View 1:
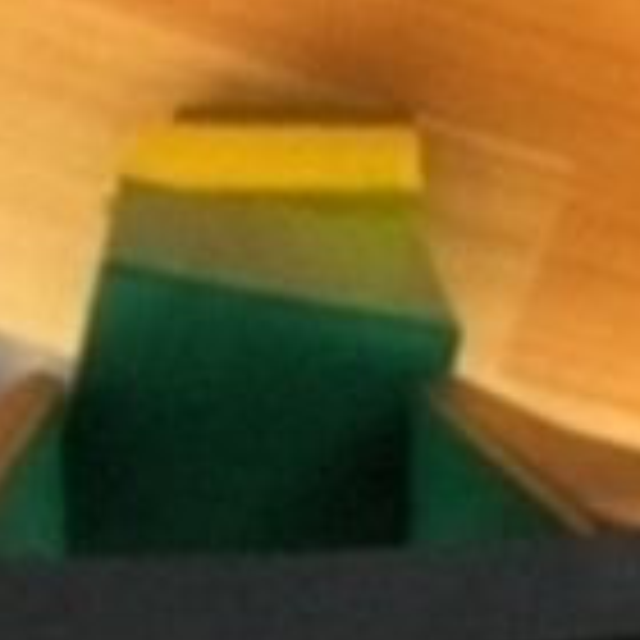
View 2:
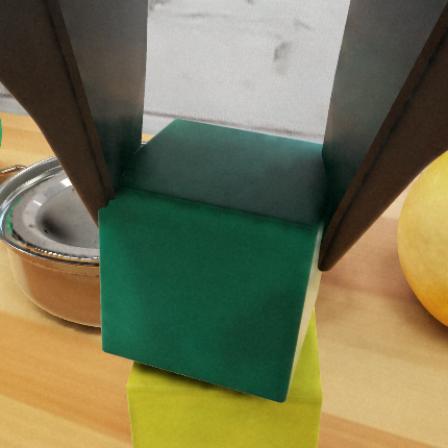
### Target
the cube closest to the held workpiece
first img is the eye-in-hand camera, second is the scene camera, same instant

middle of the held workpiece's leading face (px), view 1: [238, 345]
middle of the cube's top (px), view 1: [260, 337]
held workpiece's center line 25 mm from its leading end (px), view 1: [244, 443]
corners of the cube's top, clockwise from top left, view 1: [100, 184], [421, 189], [418, 479], [105, 472]
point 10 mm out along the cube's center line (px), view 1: [254, 372]
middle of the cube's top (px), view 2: [229, 330]
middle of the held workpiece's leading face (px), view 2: [217, 322]
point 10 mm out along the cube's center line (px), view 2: [229, 280]
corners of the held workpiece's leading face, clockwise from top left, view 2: [168, 260], [317, 296], [284, 406], [99, 353]
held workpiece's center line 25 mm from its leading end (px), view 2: [231, 187]
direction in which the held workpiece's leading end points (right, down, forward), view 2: [-0.06, 0.86, 0.51]
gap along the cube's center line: 1.7 mm
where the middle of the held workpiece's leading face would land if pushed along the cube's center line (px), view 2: [217, 330]
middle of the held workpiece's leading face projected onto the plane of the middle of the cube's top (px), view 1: [240, 339]

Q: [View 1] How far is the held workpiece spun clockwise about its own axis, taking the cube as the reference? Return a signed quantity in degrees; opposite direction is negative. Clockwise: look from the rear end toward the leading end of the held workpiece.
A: +12

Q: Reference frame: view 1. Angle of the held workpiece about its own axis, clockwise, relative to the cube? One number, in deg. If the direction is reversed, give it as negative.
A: +12

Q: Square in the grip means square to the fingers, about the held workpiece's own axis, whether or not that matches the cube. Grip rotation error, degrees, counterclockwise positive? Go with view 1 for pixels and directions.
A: -13°

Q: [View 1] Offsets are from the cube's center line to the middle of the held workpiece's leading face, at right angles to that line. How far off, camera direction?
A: 0.6 mm too far from the camera.

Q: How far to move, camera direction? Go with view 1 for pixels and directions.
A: 0.6 mm toward the camera.

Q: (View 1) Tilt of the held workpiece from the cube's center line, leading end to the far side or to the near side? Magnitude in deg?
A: far side, 1°

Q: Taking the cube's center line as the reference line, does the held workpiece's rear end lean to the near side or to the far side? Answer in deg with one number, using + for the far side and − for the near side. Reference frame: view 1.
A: -1
